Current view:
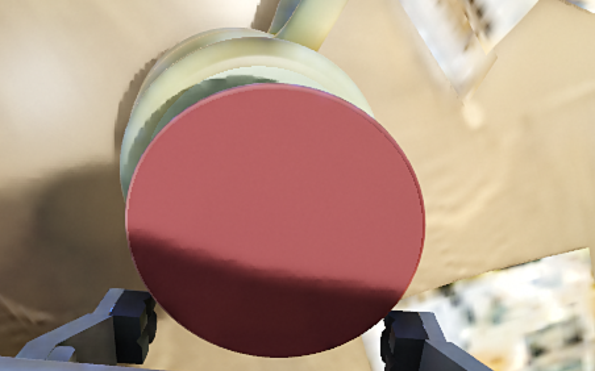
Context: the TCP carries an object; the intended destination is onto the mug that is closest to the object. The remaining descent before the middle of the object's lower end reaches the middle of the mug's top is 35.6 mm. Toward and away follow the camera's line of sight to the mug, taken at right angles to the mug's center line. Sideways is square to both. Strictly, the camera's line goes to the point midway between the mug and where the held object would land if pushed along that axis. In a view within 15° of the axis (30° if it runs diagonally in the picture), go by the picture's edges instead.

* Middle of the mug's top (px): (256, 181)
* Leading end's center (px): (272, 232)
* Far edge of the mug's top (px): (296, 282)
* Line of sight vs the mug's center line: 20°
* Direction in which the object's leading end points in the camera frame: [0.08, -0.38, 0.92]
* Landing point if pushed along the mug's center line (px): (256, 192)
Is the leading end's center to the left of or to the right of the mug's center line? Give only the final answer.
Left
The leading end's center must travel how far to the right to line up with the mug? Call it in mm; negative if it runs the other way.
1.6
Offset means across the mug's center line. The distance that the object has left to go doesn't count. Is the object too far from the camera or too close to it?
Too far from the camera, by 4.0 mm.
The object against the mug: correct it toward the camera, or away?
toward the camera
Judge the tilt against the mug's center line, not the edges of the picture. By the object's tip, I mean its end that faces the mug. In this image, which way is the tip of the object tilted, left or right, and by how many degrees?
Right, 11 degrees
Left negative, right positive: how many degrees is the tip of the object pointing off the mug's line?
11°
